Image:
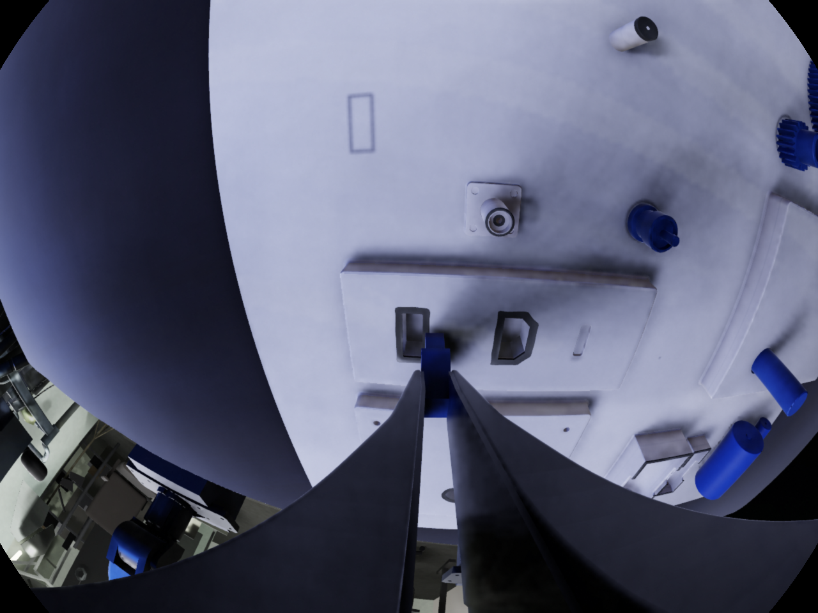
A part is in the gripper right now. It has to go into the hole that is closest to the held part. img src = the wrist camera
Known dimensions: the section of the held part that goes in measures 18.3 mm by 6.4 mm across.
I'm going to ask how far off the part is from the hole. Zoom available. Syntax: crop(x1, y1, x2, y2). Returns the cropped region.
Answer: crop(350, 290, 520, 460)
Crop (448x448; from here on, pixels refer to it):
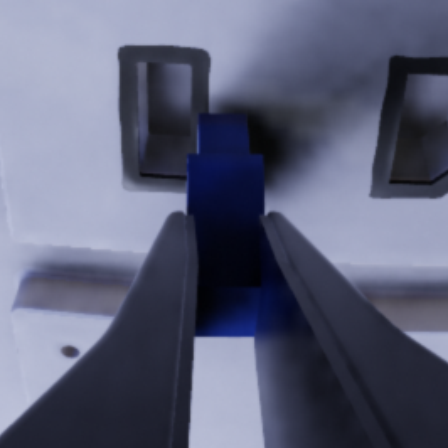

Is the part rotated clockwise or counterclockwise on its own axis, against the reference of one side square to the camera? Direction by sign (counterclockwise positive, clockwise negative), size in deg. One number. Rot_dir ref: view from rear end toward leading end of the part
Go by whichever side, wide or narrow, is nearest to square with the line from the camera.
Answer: -4

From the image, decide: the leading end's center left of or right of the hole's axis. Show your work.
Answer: Leading end at [220, 164], hole at [164, 123]
Gap along the axis ≈ 1.1 mm
Pushed straight in, it lands at [220, 159]
Its miss has a component of 60.8 px right
Scale that way ≈ 7.21 px/mm
Offset = 60.8 / 7.21 = 8.4 mm
Final answer: right

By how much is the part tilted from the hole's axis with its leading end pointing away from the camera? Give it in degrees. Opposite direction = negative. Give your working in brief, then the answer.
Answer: Leading end at [220, 164]
20 mm back along its center line: [223, 274]
If it were straight, that would be at [210, 264]
The difference has a component of 8.4 px away from the camera
At about 5.83 px/mm, that's 8.4 / 5.83 = 1.4 mm
Its rear end leans asin(1.4 / 20) = 4° that way, so its leading end points towards the camera
Final answer: -4

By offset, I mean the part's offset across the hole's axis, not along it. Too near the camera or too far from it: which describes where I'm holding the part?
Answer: Too far from it.

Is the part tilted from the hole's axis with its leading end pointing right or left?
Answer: left

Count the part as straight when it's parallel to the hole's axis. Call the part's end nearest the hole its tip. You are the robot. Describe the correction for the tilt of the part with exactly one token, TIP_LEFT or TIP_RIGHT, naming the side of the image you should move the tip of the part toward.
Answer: TIP_RIGHT
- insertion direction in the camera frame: [0.12, -0.49, 0.86]
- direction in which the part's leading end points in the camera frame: [0.03, -0.56, 0.83]
